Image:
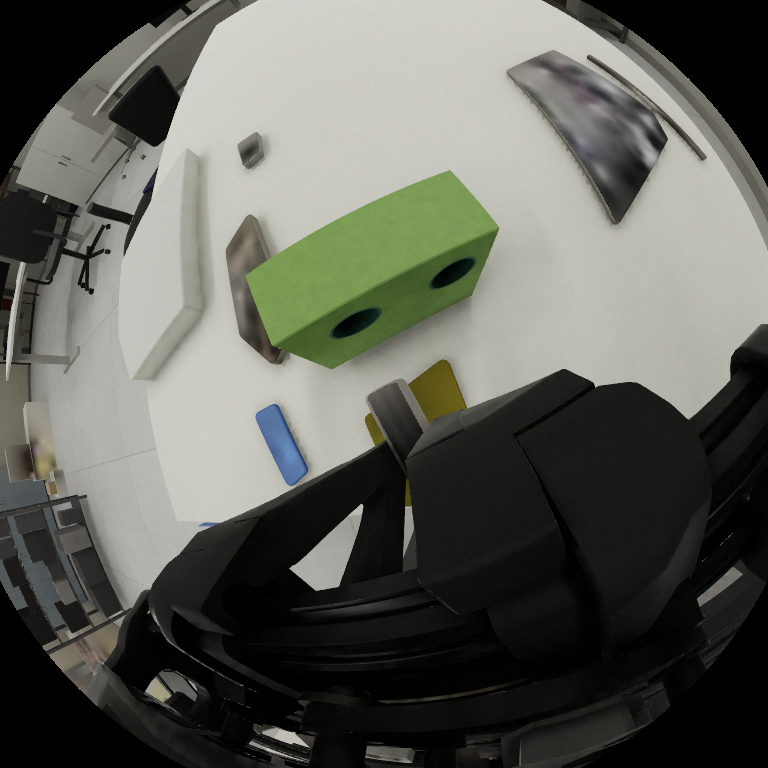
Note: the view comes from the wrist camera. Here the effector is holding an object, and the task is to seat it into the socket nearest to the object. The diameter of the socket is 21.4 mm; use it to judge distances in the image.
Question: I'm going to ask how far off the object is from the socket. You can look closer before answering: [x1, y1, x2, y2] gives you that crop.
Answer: [270, 240, 480, 450]
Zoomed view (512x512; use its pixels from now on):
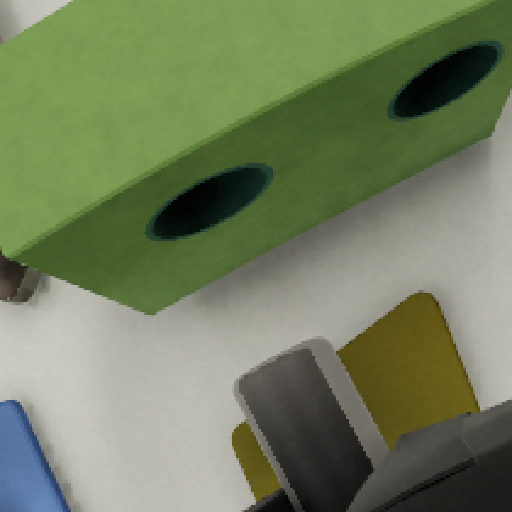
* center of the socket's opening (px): [210, 204]
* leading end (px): [276, 358]
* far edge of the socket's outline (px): [219, 222]
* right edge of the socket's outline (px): [267, 175]
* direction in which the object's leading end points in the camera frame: [-0.47, -0.88, 0.09]
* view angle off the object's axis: 85.3°
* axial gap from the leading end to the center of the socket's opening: 29.3 mm
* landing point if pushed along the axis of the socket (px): [188, 189]

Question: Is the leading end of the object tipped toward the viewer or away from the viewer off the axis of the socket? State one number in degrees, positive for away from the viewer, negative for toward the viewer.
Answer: -1.9

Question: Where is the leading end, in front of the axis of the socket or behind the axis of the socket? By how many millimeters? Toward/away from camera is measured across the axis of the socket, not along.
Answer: in front, 10.6 mm

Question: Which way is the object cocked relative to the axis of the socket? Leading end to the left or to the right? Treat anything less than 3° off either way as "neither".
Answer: neither
